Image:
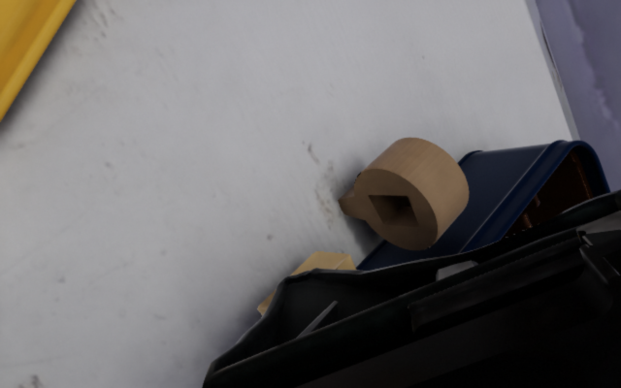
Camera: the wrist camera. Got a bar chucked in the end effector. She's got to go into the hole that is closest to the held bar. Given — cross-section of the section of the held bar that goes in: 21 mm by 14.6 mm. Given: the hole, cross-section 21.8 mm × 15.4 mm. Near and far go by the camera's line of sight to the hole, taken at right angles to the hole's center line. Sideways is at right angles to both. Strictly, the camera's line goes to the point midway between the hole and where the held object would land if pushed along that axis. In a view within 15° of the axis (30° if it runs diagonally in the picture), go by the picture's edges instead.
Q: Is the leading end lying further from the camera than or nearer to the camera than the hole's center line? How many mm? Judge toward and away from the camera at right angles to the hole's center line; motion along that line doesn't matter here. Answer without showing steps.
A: further, 9.9 mm
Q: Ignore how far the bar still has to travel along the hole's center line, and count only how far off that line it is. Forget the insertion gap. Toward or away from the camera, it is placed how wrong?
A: Too far away from the camera
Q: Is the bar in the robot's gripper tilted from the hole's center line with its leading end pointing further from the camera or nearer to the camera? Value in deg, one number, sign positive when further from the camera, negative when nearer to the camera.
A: 1
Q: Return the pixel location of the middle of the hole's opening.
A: [393, 210]
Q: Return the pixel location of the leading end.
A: [340, 266]
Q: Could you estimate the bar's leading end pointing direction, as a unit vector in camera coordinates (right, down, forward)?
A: [0.63, -0.56, 0.53]
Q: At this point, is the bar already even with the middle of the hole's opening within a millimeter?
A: no
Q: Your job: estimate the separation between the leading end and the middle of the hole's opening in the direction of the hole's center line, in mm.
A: 30.6 mm
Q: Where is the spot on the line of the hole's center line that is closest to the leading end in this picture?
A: [348, 256]
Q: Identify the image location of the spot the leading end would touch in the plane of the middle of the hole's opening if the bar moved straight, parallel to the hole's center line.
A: [384, 221]
